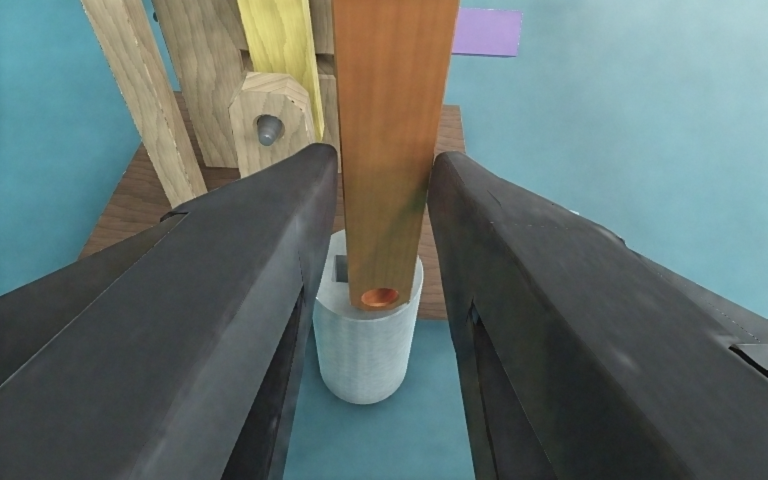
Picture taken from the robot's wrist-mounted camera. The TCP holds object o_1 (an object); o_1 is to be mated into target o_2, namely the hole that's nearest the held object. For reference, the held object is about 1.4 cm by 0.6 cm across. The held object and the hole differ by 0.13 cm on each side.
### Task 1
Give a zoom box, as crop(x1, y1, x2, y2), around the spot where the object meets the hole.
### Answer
crop(210, 130, 520, 440)
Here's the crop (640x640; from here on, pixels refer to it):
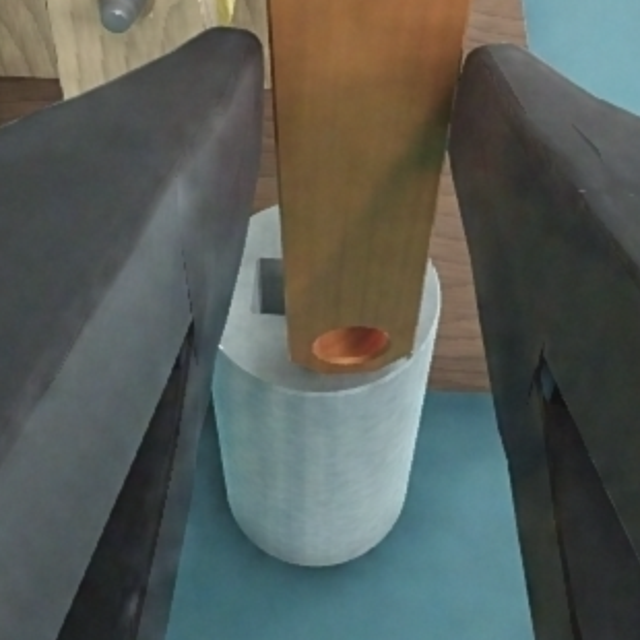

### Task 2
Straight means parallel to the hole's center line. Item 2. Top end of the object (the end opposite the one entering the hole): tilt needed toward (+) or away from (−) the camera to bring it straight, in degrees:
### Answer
-5°

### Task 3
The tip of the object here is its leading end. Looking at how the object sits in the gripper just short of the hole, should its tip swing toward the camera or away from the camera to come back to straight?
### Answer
Its tip should swing 5° toward the camera.

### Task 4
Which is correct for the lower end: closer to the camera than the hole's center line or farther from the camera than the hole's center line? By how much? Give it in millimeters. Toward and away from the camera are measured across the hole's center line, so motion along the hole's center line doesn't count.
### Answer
Closer, 9.2 mm

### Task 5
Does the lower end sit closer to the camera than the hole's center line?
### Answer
Yes

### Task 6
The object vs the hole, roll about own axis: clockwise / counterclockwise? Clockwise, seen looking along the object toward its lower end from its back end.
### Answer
Counterclockwise

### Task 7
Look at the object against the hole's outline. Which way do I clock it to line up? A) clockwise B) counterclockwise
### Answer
A

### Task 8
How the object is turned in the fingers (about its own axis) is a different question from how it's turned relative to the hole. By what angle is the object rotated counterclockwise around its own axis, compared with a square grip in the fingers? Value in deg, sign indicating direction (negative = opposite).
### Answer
7

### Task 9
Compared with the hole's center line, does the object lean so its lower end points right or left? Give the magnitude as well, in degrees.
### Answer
Right, 1°
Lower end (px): [348, 351]
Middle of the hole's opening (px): [320, 288]
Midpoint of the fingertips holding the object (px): [367, 36]
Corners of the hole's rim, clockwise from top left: [256, 257], [388, 264], [387, 320], [249, 313]
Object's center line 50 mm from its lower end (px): [363, 40]
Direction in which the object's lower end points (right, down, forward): [-0.03, 0.57, 0.82]
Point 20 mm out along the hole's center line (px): [322, 179]

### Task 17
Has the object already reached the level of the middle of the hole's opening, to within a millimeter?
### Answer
Yes
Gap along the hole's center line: 0.5 mm
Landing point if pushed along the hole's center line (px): [348, 353]
